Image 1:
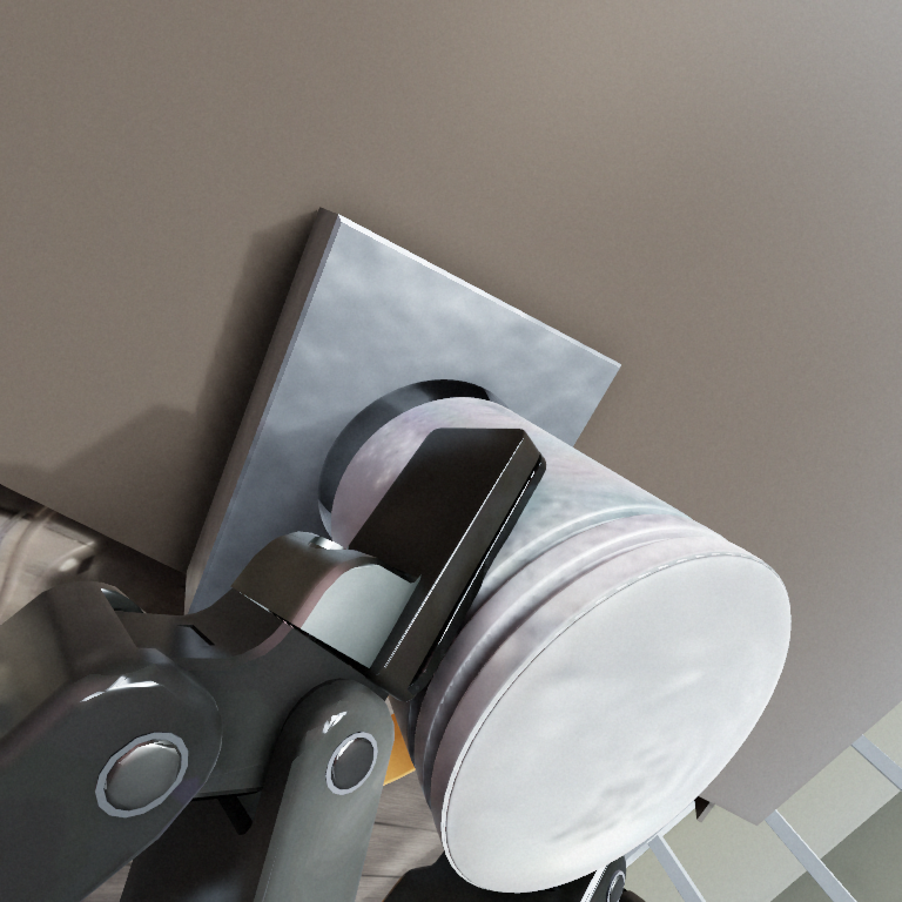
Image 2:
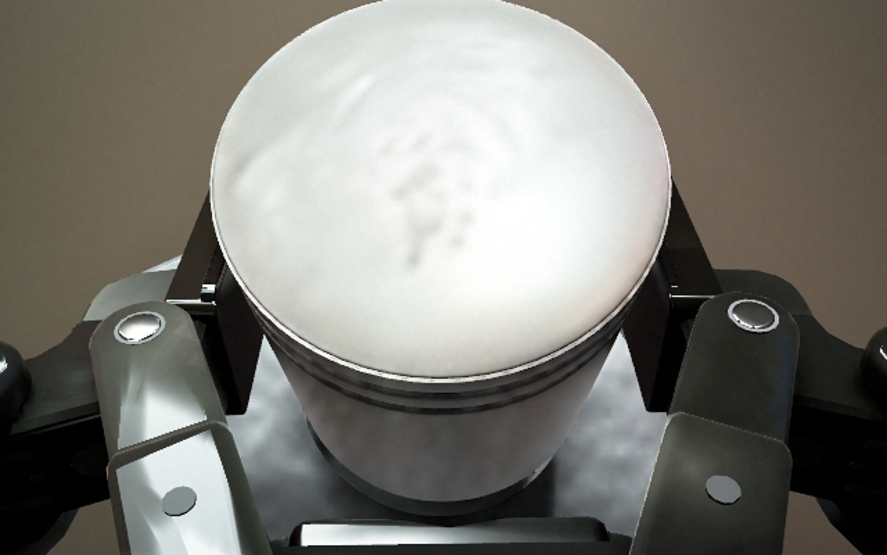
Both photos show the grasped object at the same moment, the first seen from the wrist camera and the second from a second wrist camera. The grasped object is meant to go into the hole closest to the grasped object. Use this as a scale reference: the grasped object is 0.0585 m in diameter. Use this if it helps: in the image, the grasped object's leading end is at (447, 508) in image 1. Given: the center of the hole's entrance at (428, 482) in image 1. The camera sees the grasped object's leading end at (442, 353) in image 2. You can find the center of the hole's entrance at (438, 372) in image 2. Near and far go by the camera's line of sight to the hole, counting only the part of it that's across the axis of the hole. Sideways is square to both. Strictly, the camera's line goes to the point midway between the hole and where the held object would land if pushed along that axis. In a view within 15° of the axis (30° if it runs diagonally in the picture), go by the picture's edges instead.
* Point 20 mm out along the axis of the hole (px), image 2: (446, 344)
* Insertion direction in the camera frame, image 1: [-0.39, -0.47, 0.80]
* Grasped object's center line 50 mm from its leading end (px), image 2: (441, 231)
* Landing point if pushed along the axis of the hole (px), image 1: (428, 481)
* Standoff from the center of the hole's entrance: 13.4 mm
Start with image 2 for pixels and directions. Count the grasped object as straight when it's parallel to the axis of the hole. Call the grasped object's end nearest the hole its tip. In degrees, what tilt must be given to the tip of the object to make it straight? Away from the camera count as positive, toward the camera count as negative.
+2.5°
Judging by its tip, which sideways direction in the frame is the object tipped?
Right
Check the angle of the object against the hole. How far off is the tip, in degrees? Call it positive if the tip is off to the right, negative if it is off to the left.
+5.8°
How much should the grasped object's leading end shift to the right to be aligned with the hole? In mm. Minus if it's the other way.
0.3
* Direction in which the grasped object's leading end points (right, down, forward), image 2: [0.00, 0.44, 0.90]
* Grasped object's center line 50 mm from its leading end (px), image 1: (563, 647)
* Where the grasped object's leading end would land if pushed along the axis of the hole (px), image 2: (437, 372)
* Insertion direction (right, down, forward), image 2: [-0.08, 0.38, 0.92]
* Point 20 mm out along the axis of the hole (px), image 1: (457, 525)
